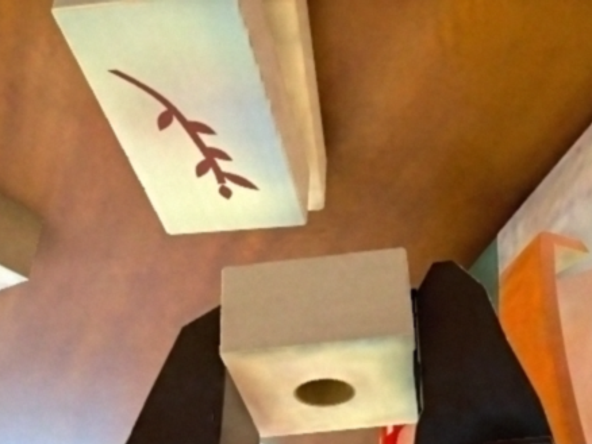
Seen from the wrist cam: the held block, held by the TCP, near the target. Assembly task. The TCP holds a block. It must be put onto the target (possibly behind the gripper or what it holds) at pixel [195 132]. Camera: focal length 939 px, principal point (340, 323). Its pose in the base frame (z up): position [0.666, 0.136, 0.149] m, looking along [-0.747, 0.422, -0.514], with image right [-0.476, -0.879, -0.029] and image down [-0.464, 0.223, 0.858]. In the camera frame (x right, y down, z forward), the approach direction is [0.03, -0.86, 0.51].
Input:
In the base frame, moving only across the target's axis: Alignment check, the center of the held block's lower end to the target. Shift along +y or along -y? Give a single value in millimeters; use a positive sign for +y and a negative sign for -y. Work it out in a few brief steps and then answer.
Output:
Move right ≈ -25.6 mm, along [-0.59, -0.81, 0.00]
Move farther from the camera ≈ 0.3 mm, along [-0.81, 0.59, 0.00]
y: -25.6 × -0.81 + 0.3 × 0.59 = 20.9 mm
Answer: 20.9

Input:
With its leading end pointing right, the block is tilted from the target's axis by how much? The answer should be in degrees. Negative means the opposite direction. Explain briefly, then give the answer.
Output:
Leading end at (326, 307)
10 mm back along its center line: (328, 359)
If it were straight, that would be at (323, 359)
The difference has a component of 4.4 px right
At about 6.12 px/mm, that's 4.4 / 6.12 = 0.7 mm
Its back end leans asin(0.7 / 10) = 4° that way, so its leading end points left
Answer: -4

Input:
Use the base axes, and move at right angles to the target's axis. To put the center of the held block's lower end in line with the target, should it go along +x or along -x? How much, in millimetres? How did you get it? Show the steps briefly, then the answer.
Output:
Move right ≈ -25.6 mm, along [-0.59, -0.81, 0.00]
Move farther from the camera ≈ 0.3 mm, along [-0.81, 0.59, 0.00]
x: -25.6 × -0.59 + 0.3 × -0.81 = 14.9 mm
Answer: +x, 14.9 mm

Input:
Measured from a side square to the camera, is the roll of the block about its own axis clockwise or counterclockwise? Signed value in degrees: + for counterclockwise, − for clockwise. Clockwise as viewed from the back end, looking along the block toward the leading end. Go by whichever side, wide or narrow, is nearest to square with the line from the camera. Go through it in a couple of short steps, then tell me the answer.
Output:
Across its leading end, its midline runs from (242, 316) to (411, 298)
Square to the camera, that would run from (240, 310) to (411, 303)
So it's rolled about 7° counterclockwise
Answer: 7

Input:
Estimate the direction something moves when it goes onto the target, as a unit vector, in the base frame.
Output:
[0.00, 0.00, -1.00]

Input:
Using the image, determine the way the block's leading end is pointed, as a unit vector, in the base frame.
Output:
[0.03, 0.07, -1.00]

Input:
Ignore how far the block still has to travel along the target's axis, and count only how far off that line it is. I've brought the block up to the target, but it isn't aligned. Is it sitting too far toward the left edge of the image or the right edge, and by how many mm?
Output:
The right edge, 25.6 mm

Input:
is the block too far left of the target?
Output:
no

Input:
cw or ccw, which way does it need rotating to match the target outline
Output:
ccw

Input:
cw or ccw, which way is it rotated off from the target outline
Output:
cw

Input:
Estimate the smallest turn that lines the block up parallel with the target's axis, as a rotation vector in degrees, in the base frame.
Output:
[-4, 2, 0]

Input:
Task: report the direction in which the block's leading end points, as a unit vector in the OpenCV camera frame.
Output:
[-0.04, -0.85, 0.52]

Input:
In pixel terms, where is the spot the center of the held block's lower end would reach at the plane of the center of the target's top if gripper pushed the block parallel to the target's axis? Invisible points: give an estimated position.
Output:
(333, 147)
